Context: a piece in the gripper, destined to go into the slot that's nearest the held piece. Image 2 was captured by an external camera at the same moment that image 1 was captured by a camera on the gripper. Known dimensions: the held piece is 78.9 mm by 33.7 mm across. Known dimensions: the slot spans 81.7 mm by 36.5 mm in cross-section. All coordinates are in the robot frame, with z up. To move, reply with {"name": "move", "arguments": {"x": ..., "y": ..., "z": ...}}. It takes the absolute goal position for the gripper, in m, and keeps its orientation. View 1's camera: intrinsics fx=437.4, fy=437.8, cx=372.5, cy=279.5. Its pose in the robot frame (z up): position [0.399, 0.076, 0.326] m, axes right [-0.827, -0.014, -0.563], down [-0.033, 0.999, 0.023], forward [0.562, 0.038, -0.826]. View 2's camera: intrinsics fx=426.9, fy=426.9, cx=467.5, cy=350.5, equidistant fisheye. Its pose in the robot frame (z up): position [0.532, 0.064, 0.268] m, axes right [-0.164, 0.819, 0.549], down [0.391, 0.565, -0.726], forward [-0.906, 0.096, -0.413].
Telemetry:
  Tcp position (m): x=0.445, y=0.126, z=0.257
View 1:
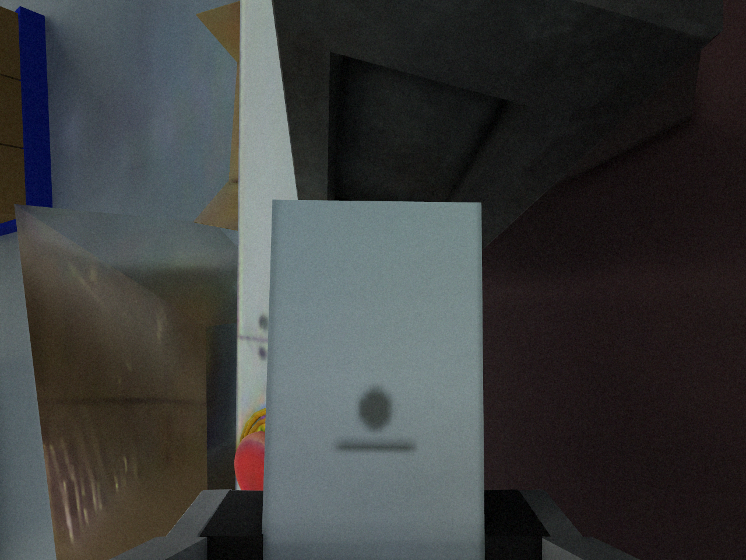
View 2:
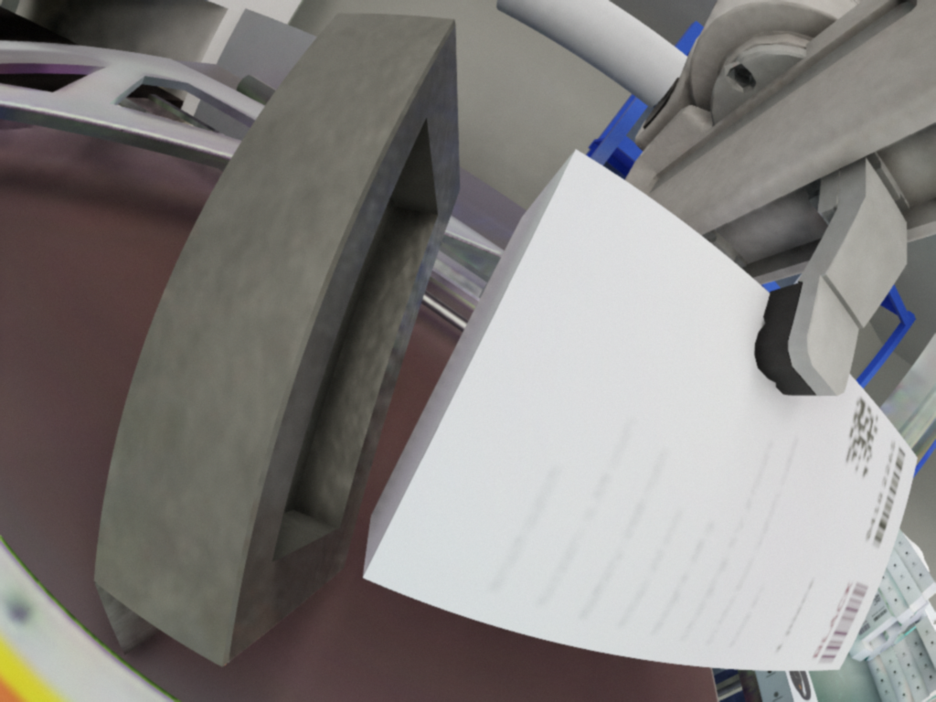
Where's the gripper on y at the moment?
0.126
